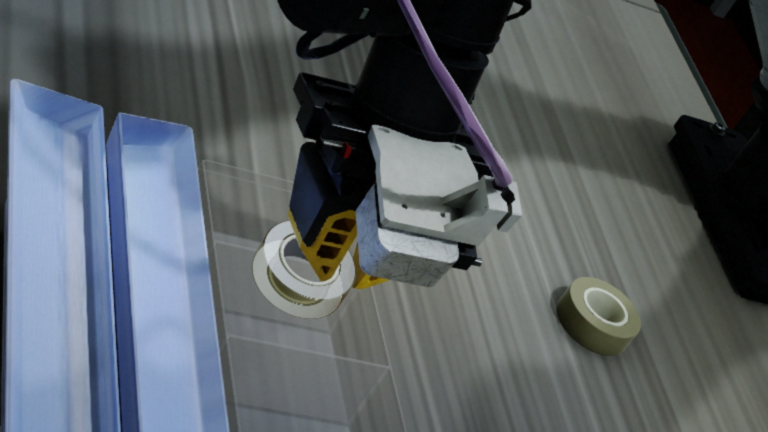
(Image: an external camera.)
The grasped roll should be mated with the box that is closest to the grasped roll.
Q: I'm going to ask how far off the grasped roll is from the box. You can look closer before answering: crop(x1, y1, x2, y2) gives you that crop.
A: crop(70, 52, 450, 432)
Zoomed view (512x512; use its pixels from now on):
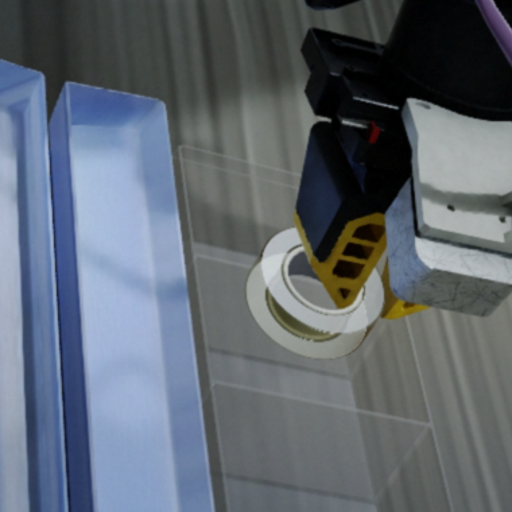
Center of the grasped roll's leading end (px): (307, 305)
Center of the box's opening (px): (312, 339)
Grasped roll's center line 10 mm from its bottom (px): (316, 290)
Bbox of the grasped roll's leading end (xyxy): [243, 251, 368, 360]
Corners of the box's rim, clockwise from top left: (195, 255), (402, 303), (430, 423), (212, 379)
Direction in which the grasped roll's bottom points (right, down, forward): [-0.41, 0.61, 0.67]
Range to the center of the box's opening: 81.8 cm
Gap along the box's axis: 7 mm
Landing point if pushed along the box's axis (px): (299, 317)
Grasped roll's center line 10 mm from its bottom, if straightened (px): (317, 287)
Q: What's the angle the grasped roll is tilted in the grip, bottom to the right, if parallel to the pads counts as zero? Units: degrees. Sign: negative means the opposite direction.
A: 0
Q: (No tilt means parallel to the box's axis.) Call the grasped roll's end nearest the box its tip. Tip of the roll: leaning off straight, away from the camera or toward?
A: Away
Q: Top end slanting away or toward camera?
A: toward
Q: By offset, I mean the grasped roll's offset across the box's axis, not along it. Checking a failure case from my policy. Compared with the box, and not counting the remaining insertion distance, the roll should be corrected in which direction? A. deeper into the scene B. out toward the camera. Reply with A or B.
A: B
